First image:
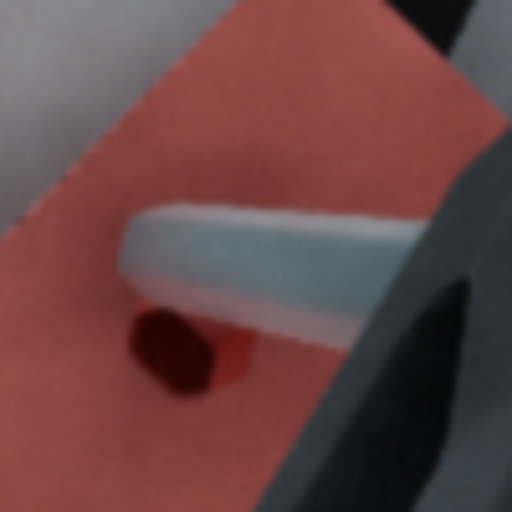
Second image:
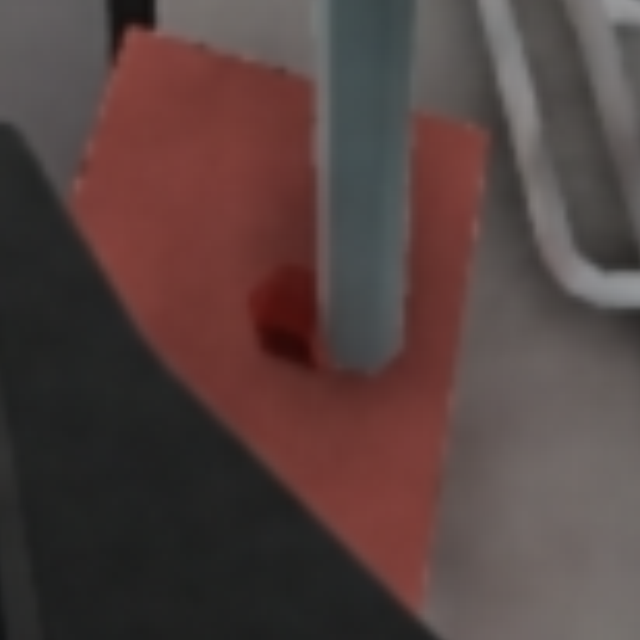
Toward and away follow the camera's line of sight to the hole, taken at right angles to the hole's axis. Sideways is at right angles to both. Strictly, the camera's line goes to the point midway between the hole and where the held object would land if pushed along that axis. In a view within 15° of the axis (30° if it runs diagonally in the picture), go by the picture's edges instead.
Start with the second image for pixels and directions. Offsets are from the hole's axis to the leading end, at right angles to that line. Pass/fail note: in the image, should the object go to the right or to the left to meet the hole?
To the left

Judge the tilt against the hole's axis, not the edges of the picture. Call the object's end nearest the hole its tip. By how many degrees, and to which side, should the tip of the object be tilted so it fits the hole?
15° to the left

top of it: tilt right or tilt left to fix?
right

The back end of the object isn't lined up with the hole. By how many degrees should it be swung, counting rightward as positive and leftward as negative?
+15°

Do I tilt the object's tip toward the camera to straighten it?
No.

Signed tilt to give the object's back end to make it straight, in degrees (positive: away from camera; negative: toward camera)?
-6°

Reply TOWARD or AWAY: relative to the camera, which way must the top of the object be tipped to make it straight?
TOWARD
